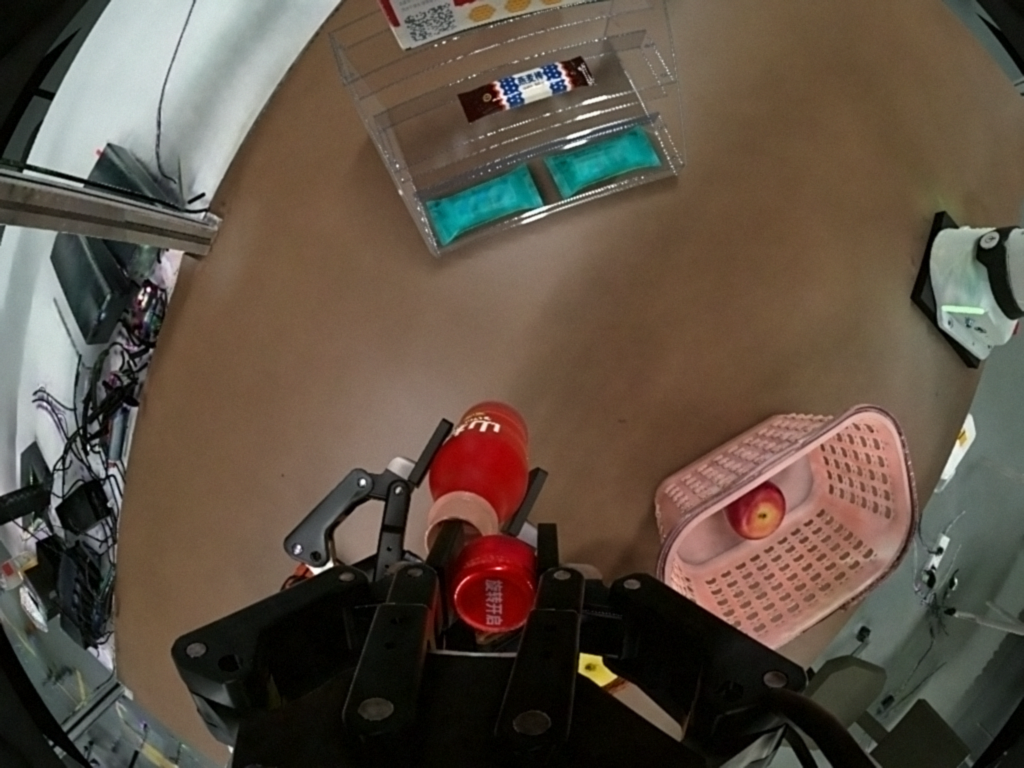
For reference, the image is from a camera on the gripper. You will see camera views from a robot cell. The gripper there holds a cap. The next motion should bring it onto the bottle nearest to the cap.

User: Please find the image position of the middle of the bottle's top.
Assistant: (455, 544)

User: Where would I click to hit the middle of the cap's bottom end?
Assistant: (497, 568)

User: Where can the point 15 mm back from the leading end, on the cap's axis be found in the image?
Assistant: (494, 594)

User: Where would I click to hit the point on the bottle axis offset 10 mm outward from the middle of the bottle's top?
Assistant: (450, 557)

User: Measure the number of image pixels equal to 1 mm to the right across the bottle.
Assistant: 2.7

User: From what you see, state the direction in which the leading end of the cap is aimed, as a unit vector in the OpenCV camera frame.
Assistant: [0.03, -0.18, 0.98]

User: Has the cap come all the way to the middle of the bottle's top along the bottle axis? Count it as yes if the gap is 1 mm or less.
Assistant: no

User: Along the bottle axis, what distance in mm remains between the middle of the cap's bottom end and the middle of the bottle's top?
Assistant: 12.7 mm

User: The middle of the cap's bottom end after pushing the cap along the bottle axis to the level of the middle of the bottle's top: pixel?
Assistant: (500, 551)

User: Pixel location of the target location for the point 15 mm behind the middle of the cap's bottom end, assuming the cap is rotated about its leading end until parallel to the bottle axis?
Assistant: (493, 592)

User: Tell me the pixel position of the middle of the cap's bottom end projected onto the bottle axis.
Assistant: (449, 561)

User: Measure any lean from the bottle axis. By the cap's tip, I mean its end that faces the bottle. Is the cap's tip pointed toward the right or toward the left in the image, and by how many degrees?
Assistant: Toward the left, 2°

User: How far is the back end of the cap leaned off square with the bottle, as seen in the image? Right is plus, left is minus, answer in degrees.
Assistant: 2°

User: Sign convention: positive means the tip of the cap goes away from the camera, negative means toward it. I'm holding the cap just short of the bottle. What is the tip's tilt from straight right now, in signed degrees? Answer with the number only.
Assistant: -3

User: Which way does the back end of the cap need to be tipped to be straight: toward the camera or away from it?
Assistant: The back end needs to be tipped toward the camera.

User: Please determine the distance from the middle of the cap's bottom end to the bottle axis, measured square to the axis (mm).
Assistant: 16.5 mm
